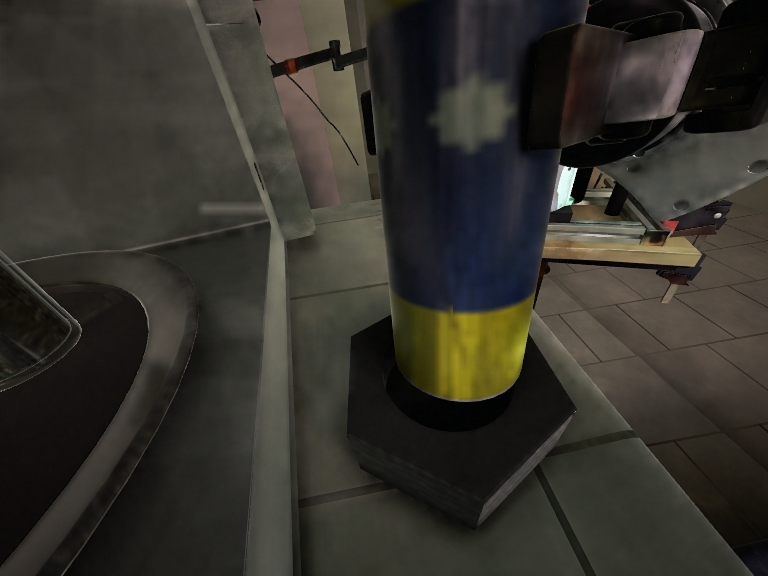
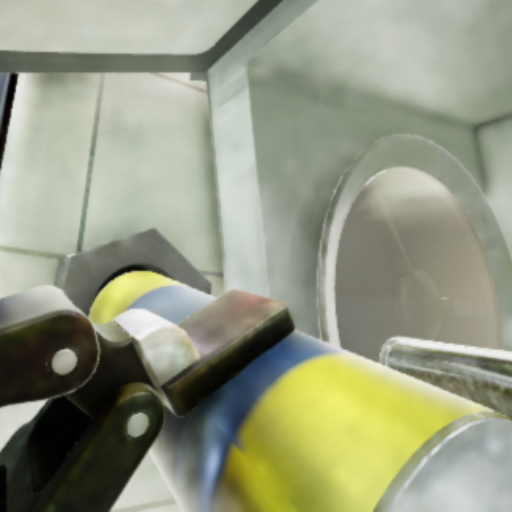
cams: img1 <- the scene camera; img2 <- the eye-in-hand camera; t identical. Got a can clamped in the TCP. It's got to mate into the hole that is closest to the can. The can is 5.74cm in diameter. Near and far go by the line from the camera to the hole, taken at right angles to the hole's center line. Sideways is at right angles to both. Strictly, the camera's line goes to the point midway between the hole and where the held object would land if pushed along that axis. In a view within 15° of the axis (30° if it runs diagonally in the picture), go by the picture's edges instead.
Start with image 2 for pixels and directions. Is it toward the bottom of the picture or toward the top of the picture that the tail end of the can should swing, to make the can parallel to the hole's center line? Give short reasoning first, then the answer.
Leading end at (137, 321)
50 mm back along its center line: (179, 357)
If it were straight, that would be at (185, 335)
The difference has a component of 23.2 px toward the bottom of the picture
At about 2.51 px/mm, that's 23.2 / 2.51 = 9.2 mm
Its tail end leans asin(9.2 / 50) = 11° that way, so its leading end points toward the top of the picture
Answer: Up
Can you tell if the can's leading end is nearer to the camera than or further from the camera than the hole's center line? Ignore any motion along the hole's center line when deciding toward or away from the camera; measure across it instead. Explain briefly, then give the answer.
Image 2: leading end at (137, 321), hole at (141, 317)
Image 1: leading end at (455, 353), hole at (445, 366)
Let g be the gap along the axis, d the offset away from image 2's camera, and s the offset downward in image 2
s ≈ 2.7 mm
In image 2 it looks -1.6 mm out along the axis: 0.43 g + 0.9 d - 0.01 s = -1.6
In image 1 it looks 6.3 mm out along the axis: 0.59 g - 0.12 d + 0.8 s = 6.3
Solving: g = 6.1 mm, d = -4.6 mm
Answer: Nearer
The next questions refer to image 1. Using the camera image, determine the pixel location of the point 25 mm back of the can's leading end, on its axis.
(456, 309)
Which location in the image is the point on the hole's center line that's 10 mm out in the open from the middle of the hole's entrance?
(446, 352)
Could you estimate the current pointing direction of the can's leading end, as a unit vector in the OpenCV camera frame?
[0.09, 0.88, 0.46]
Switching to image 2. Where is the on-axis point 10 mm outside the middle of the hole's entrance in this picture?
(149, 319)
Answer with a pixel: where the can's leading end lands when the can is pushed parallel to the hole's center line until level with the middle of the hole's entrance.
(133, 320)
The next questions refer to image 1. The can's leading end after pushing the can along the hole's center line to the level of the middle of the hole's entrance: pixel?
(454, 361)
